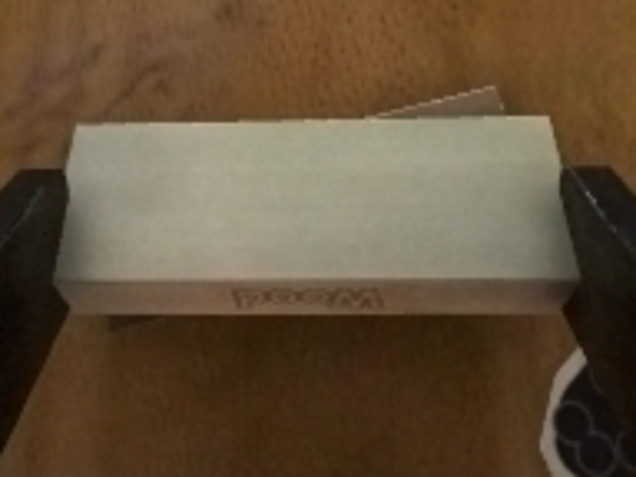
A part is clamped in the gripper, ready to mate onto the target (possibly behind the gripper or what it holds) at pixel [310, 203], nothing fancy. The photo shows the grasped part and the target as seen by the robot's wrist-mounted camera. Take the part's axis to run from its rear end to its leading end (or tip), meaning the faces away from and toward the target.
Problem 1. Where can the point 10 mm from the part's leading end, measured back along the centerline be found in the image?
(308, 207)

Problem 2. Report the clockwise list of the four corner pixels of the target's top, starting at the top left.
(85, 186), (496, 82), (546, 222), (106, 336)

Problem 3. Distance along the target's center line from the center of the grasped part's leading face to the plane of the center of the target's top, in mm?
Can't tell exactly when looking along the axis: about 3 to 17 mm. A side view would help.

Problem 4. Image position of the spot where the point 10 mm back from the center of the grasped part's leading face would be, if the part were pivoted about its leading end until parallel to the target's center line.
(310, 230)

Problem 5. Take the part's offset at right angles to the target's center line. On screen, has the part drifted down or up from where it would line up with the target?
Down

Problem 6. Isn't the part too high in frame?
No

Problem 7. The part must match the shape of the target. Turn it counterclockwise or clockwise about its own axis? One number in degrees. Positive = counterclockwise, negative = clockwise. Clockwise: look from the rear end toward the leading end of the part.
13.5

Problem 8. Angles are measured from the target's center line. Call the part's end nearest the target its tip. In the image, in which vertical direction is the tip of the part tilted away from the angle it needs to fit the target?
Down

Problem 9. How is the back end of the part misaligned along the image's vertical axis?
Tilted up
